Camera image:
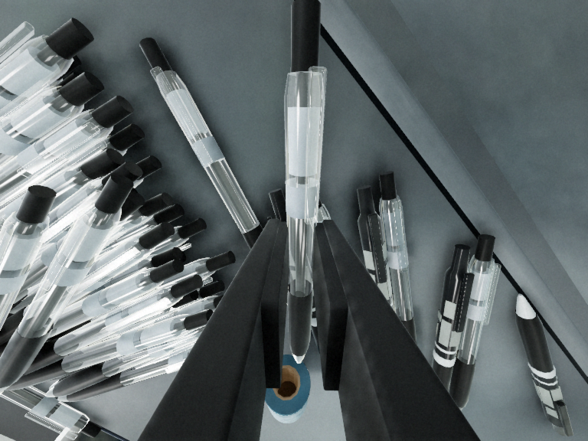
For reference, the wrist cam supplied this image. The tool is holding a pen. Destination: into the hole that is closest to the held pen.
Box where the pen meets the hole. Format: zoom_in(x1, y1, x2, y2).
zoom_in(240, 300, 350, 410)
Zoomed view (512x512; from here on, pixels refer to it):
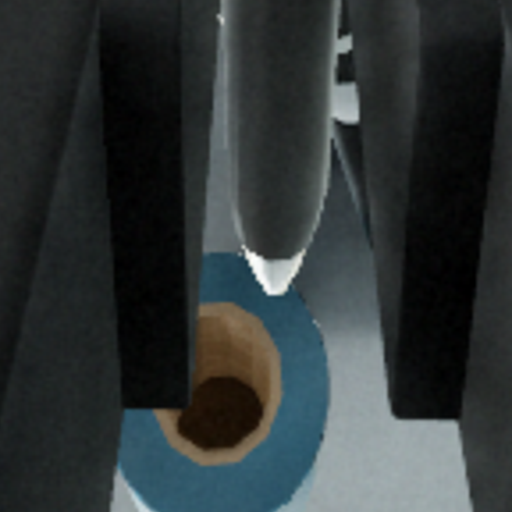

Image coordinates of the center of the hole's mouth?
(216, 379)

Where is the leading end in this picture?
(274, 286)

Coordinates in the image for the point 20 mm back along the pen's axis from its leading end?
(276, 186)

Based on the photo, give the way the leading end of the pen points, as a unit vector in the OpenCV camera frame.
[0.00, 0.87, 0.49]

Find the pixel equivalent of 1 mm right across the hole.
8.9

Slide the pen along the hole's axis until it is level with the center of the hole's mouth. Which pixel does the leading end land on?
(274, 290)

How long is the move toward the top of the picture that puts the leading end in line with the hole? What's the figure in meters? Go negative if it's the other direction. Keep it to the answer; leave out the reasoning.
-0.0085

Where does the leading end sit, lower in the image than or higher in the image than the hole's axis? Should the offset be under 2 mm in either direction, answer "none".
higher

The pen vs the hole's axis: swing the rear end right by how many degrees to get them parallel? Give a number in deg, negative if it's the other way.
0

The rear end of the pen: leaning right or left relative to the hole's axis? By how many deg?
0 degrees

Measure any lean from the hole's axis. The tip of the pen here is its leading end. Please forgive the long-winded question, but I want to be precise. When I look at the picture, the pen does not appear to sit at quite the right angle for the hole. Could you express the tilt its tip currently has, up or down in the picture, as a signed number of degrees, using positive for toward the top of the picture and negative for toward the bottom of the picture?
-11°

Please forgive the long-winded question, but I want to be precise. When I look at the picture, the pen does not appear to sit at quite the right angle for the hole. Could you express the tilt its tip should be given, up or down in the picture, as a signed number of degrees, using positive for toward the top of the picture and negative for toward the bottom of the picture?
+11°

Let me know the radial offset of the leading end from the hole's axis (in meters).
0.0108
